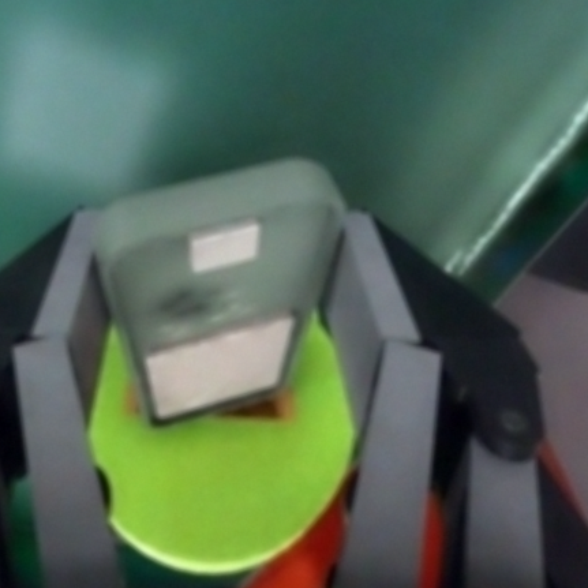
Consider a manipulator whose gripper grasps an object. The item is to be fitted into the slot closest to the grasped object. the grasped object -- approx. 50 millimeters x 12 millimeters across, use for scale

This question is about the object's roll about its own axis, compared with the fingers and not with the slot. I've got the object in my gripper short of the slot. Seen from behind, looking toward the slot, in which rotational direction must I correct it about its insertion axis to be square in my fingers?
Clockwise

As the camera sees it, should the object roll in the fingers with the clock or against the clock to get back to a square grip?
with the clock

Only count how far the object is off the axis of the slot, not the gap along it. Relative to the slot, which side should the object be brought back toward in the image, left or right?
Left

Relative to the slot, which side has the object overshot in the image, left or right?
Right

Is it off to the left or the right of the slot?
right

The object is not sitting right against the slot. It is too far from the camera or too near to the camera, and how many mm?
Too near to the camera, by 1.6 mm.

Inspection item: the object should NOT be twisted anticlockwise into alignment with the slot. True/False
True

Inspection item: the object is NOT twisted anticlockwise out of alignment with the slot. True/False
False

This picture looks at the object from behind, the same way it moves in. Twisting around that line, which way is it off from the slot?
Counterclockwise.
